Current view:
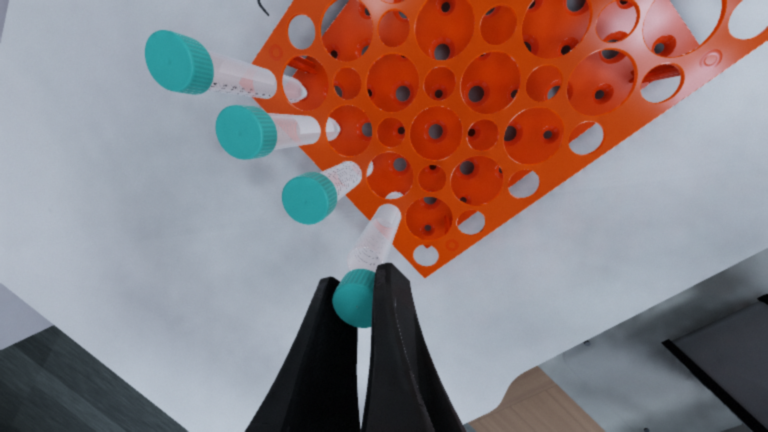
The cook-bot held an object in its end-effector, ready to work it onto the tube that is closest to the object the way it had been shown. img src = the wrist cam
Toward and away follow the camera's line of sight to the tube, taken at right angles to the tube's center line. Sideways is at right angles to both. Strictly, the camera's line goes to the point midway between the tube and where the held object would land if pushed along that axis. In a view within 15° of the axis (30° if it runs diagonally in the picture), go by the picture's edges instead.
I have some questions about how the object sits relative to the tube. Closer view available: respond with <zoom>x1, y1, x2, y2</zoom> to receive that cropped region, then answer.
<zoom>310, 240, 430, 360</zoom>
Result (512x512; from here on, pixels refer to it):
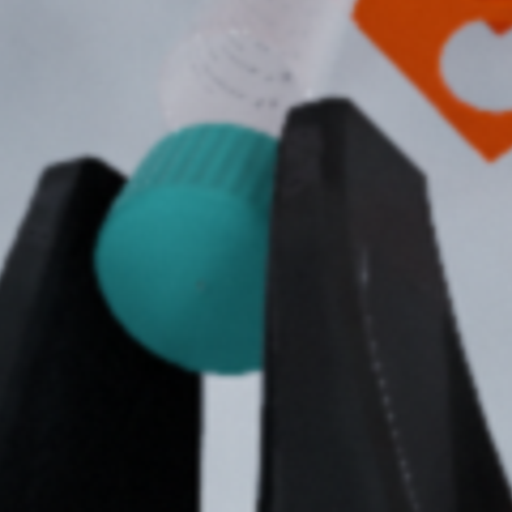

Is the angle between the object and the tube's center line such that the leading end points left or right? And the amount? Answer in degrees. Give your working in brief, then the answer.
Leading end at (236, 215)
10 mm back along its center line: (202, 283)
If it were straight, that would be at (209, 279)
The difference has a component of 5.5 px left
At about 11.12 px/mm, that's 5.5 / 11.12 = 0.5 mm
Its back end leans asin(0.5 / 10) = 3° that way, so its leading end points right
Answer: 3 deg right

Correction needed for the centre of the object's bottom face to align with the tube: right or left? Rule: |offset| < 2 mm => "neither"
left

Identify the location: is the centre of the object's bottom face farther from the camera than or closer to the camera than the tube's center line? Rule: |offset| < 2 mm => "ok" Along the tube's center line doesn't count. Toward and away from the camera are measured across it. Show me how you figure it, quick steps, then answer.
Leading end at (236, 215), tube at (233, 99)
Gap along the axis ≈ 7.6 mm
Pushed straight on, it lands at (254, 172)
Its miss has a component of 57.2 px farther from the camera
Scale that way ≈ 8.25 px/mm
Offset = 57.2 / 8.25 = 6.9 mm
Answer: farther

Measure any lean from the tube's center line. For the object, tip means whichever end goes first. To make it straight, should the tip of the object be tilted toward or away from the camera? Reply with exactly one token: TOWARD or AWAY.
AWAY
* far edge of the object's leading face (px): (202, 289)
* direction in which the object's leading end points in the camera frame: [0.25, -0.37, 0.90]
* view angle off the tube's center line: 32 deg
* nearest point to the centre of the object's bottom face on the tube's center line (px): (214, 138)
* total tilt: 5 deg
